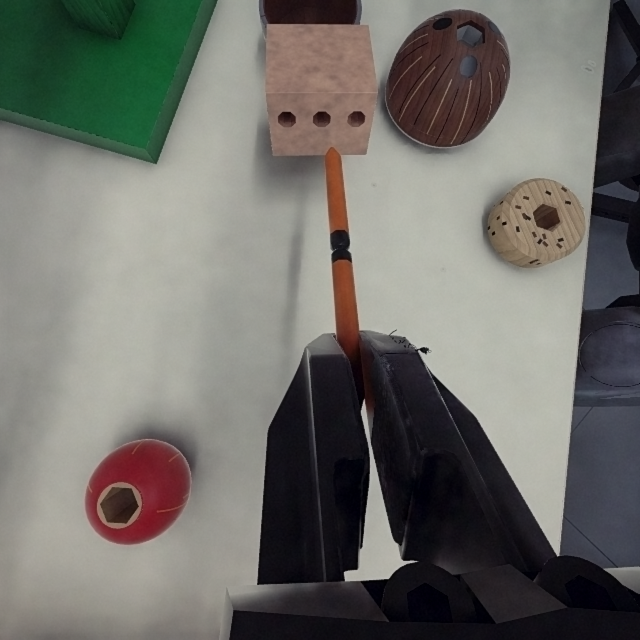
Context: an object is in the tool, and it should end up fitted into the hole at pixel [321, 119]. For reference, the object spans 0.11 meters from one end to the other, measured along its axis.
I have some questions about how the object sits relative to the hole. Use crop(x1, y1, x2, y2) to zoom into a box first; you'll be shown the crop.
crop(270, 60, 430, 220)
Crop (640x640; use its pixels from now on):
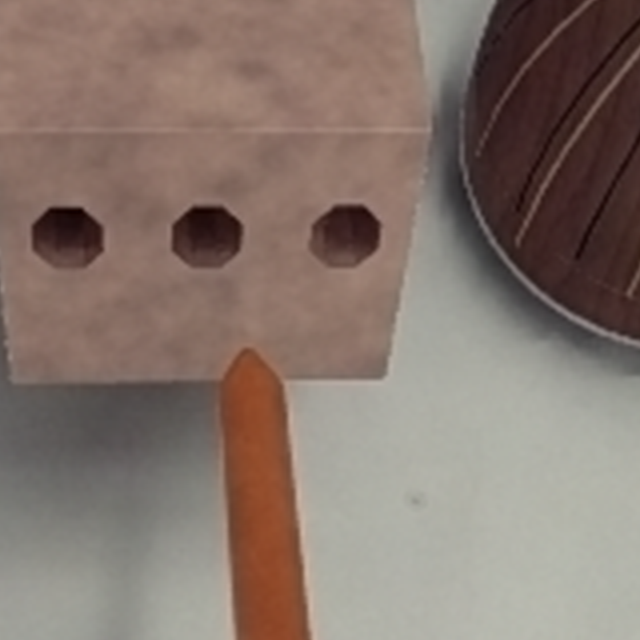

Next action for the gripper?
Swing the object's tail end 10° away from the camera, pivoting on its leading end. Shift the object 3.5 mm left and 5.1 mm away from the camera. Then guide it straight in.
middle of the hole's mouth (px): [206, 237]
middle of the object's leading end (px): [247, 359]
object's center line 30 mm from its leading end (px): [265, 558]
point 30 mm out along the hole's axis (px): [219, 446]
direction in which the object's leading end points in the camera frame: [-0.03, -0.85, 0.52]
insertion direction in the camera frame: [-0.04, -0.93, 0.37]
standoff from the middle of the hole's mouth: 23.9 mm
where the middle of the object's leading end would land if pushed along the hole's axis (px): [236, 193]
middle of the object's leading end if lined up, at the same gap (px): [216, 401]
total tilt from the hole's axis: 10°
